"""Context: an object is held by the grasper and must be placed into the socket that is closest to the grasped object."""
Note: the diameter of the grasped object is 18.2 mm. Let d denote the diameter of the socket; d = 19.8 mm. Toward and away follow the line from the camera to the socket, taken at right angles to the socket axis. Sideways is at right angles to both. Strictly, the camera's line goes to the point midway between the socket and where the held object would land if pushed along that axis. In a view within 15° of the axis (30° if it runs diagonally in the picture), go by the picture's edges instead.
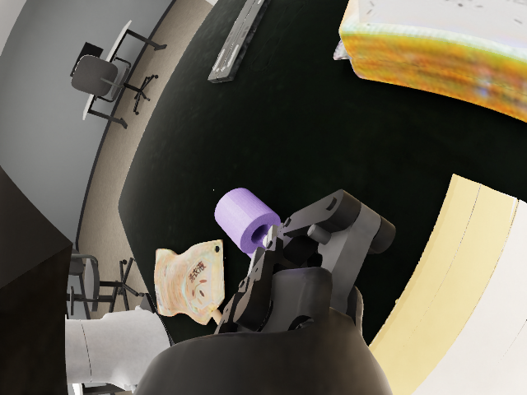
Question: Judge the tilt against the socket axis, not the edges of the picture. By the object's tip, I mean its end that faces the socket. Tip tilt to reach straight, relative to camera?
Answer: 6.4° away from the camera.

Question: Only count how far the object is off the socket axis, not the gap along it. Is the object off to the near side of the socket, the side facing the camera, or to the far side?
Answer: near

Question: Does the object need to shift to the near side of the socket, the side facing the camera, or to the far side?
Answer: far

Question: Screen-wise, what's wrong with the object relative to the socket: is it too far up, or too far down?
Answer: It's too far up on the screen.

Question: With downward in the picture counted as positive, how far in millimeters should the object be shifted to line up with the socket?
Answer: +2.9 mm

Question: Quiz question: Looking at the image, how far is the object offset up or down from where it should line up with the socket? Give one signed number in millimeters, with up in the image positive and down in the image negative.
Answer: +2.9 mm
